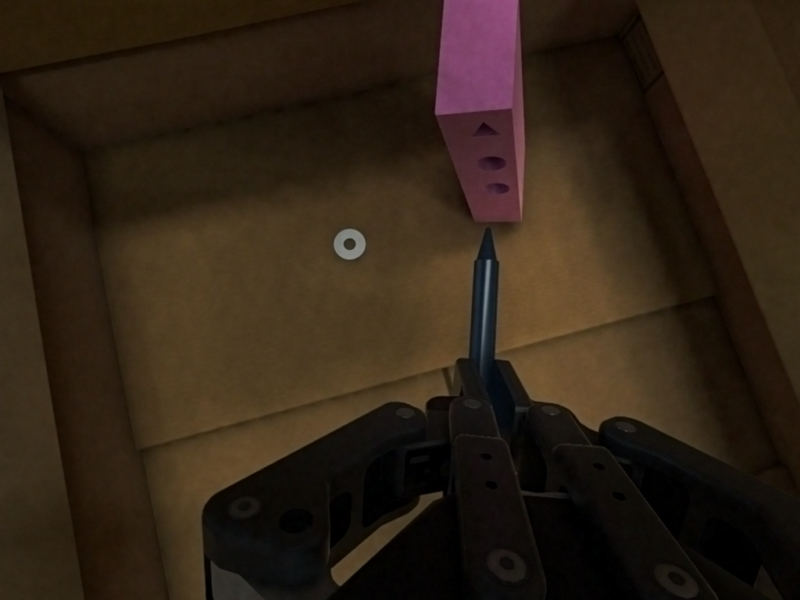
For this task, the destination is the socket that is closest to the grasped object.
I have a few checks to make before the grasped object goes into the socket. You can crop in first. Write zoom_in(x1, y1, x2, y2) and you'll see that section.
zoom_in(370, 90, 600, 320)
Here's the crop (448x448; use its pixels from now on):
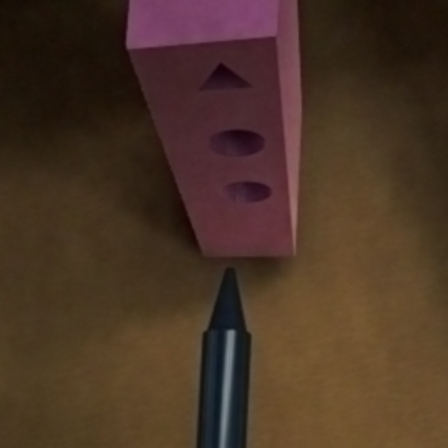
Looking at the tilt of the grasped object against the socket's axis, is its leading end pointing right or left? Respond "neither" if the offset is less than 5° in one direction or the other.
neither
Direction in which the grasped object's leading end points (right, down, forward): [0.08, -0.98, 0.17]
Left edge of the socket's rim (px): (206, 143)
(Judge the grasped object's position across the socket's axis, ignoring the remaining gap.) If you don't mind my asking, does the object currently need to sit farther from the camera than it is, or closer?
farther
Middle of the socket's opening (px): (236, 143)
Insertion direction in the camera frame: [0.09, -0.98, 0.16]
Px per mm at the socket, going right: 4.7
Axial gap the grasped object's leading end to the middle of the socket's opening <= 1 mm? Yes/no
No
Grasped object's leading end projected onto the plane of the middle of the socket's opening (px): (237, 133)
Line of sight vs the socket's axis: 63°
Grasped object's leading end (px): (230, 268)
